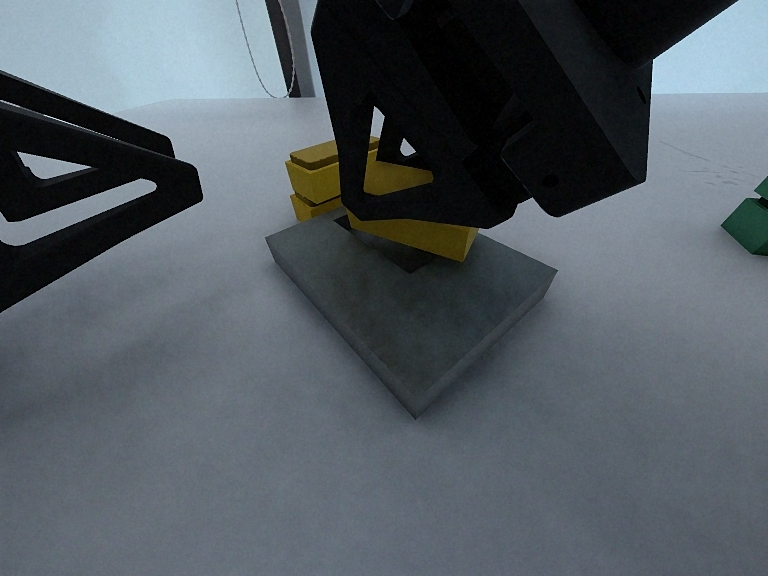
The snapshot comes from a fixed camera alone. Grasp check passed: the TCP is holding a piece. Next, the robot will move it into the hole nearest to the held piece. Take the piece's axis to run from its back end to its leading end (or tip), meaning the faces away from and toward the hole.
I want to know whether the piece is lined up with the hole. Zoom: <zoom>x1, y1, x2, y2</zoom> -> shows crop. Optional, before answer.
<zoom>270, 80, 590, 400</zoom>
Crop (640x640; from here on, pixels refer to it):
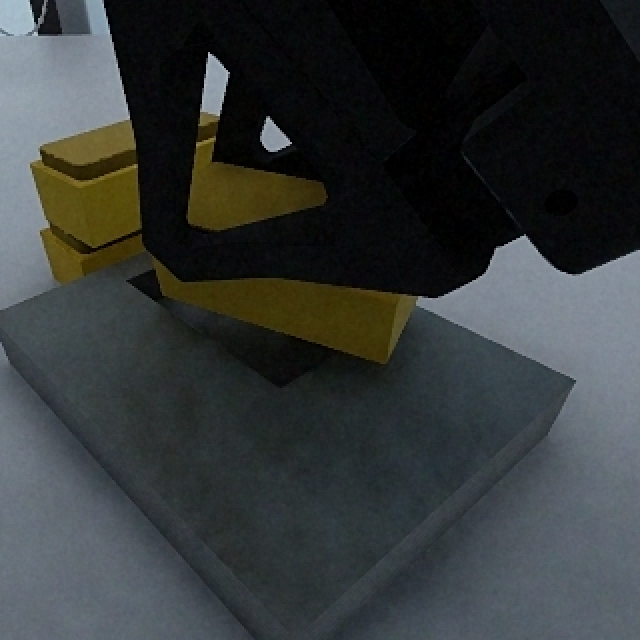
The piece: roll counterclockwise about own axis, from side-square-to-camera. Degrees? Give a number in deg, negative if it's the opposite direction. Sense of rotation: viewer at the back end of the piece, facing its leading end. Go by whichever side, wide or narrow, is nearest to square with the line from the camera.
-26
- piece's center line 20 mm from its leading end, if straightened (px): (293, 216)
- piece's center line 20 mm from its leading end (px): (289, 224)
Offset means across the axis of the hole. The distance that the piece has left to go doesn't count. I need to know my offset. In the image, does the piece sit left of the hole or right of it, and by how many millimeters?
Right of it, 13 mm
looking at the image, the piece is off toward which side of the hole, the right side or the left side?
the right side
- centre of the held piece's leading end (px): (290, 288)
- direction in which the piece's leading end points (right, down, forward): [0.11, 0.58, 0.81]
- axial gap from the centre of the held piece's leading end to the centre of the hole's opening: 7 mm
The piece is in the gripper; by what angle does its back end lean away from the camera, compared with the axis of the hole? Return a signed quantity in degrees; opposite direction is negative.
-10
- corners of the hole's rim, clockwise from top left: (125, 280), (217, 241), (380, 326), (280, 388)
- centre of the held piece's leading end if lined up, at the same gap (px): (242, 281)
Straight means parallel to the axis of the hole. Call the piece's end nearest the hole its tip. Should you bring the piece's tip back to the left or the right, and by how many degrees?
The left, 3°
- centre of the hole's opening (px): (243, 301)
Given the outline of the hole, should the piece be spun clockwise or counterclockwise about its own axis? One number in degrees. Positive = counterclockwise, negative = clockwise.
-20
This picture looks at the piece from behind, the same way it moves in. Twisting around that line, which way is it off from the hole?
Counterclockwise.
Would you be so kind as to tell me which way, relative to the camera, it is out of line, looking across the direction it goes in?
Toward the camera
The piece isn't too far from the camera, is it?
No, it isn't.
